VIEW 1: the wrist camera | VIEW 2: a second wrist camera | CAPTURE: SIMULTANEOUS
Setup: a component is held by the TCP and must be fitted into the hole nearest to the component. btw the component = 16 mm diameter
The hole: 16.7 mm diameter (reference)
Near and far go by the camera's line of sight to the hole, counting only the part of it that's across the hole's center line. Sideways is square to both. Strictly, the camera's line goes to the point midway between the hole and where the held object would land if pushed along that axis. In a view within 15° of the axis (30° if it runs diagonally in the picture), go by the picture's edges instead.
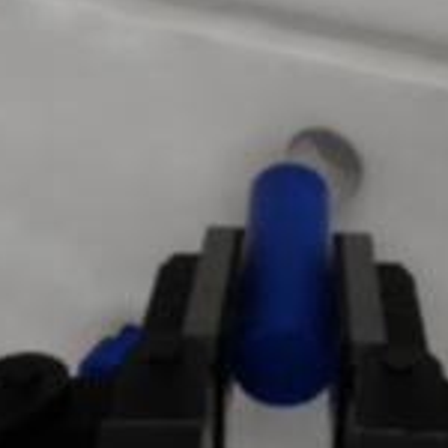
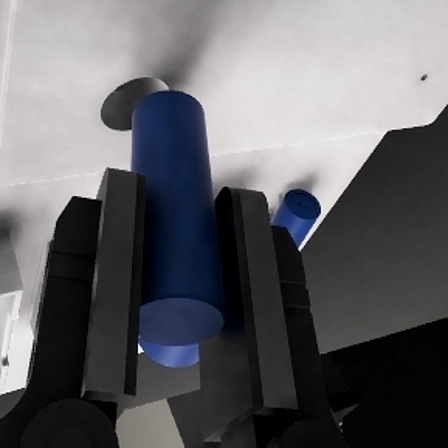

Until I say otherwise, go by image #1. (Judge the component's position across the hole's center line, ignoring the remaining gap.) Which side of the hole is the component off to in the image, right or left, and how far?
Left, 1.6 mm

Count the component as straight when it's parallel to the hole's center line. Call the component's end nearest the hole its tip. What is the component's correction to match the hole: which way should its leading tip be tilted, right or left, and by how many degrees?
Right, 20 degrees

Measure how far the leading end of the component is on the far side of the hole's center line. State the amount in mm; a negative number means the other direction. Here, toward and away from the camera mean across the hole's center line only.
+5.2

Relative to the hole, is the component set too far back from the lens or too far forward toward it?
Too far back from the lens, 5.2 mm.

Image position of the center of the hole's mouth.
(323, 166)

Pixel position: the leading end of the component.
(289, 196)

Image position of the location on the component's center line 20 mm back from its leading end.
(287, 257)

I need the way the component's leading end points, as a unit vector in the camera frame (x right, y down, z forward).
[-0.03, -0.36, 0.93]

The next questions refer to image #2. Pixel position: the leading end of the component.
(168, 116)

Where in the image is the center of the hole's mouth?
(135, 105)

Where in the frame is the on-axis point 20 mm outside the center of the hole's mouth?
(169, 170)

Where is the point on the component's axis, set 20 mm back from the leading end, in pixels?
(171, 184)

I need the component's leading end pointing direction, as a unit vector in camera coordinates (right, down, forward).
[0.00, -0.65, 0.76]

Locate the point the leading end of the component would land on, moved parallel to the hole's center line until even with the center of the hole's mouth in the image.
(155, 92)

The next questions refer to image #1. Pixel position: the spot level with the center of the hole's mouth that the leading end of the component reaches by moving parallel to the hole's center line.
(304, 177)

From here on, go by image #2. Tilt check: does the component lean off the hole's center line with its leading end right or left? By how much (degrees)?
18° right

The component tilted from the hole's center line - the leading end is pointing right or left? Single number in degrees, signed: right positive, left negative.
+18

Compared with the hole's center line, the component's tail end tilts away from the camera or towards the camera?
towards

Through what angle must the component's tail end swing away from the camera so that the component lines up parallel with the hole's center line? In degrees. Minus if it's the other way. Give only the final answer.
+14
